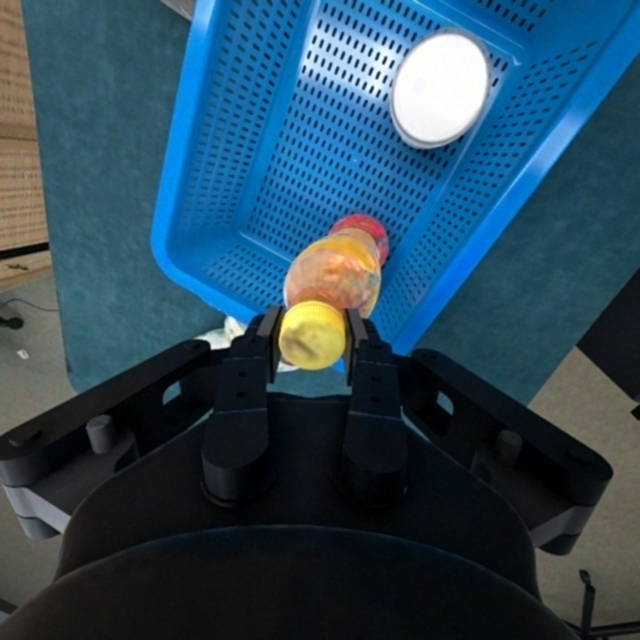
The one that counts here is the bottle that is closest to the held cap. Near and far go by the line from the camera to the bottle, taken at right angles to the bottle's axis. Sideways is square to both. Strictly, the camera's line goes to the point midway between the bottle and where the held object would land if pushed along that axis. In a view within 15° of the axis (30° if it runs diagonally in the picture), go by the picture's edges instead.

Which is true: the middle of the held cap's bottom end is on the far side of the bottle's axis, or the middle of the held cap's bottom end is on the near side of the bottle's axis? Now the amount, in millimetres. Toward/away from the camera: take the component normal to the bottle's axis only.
Near side, 7.9 mm

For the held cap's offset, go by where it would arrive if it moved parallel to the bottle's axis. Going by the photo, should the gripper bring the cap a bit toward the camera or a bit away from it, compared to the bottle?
A bit away from the camera, 7.9 mm.

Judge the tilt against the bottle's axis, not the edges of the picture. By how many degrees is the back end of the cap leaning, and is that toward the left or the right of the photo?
14°, toward the right.

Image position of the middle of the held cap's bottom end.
[313, 328]

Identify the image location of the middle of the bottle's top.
[312, 320]

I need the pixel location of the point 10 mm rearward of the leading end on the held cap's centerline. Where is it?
[312, 340]

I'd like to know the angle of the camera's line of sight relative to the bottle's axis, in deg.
28 deg

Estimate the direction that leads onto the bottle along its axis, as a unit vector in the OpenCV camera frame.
[0.21, -0.41, 0.89]

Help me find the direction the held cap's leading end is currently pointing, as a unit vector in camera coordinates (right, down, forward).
[0.00, -0.52, 0.85]

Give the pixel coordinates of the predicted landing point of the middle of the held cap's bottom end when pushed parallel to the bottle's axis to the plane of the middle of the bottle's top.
[322, 311]
